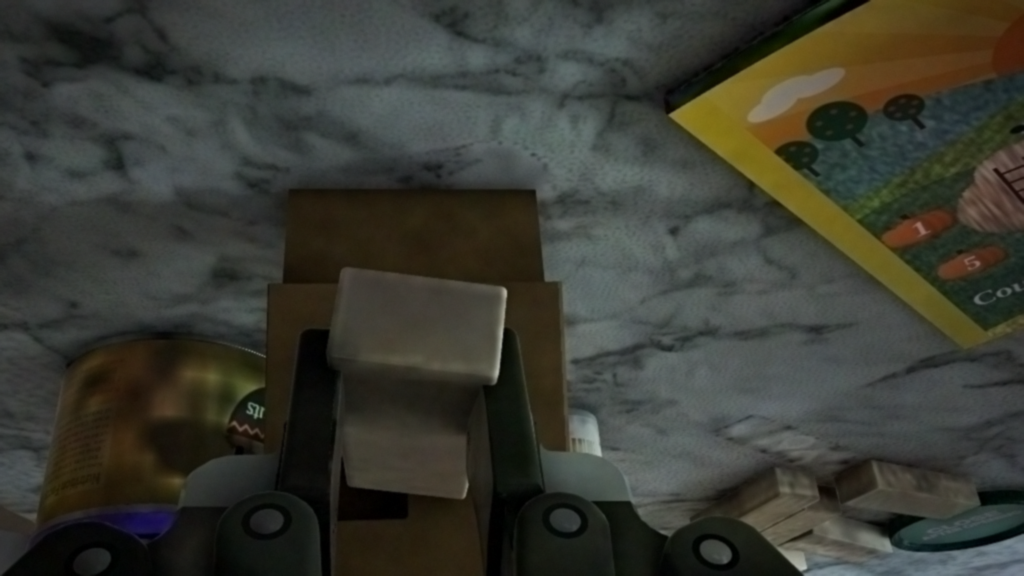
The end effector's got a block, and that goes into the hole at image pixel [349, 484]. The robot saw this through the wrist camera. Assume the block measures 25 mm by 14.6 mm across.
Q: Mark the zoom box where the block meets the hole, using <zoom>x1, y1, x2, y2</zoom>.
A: <zoom>170, 146, 600, 576</zoom>
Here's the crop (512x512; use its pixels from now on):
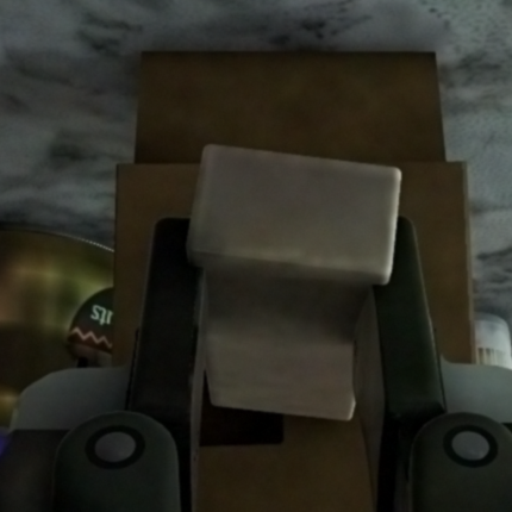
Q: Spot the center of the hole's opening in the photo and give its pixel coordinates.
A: [213, 403]
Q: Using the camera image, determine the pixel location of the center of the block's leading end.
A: [286, 374]
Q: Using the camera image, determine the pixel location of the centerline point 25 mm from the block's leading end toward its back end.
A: [288, 331]
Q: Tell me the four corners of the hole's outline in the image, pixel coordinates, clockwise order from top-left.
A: [143, 363], [282, 359], [283, 443], [142, 448]
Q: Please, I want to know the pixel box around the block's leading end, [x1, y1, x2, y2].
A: [210, 327, 359, 422]
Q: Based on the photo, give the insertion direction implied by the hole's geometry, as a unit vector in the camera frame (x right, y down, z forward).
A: [-0.11, 0.25, 0.96]
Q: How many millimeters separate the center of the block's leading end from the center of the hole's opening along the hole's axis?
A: Can't tell exactly from nearly end-on: about 5 to 29 mm. A look from the side would help.
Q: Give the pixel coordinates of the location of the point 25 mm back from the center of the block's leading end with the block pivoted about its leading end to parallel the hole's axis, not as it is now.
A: [287, 362]
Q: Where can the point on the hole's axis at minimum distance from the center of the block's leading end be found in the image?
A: [209, 399]
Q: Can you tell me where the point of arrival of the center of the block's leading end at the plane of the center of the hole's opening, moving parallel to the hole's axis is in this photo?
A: [285, 379]
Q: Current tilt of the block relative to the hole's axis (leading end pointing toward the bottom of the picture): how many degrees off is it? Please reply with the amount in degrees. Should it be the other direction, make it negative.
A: 11.2
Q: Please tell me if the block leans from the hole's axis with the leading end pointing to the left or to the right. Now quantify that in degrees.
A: 0.3° left
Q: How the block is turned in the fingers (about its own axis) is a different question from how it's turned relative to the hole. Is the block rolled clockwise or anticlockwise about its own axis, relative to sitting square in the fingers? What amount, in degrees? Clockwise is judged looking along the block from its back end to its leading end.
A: 7.0° clockwise
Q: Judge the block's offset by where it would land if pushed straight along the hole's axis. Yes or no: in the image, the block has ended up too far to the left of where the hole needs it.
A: No
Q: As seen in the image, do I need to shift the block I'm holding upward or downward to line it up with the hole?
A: downward
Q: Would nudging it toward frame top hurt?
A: Yes
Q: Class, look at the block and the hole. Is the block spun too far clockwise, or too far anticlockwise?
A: clockwise
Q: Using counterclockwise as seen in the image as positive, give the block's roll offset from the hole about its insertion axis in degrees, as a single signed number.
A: -8.2
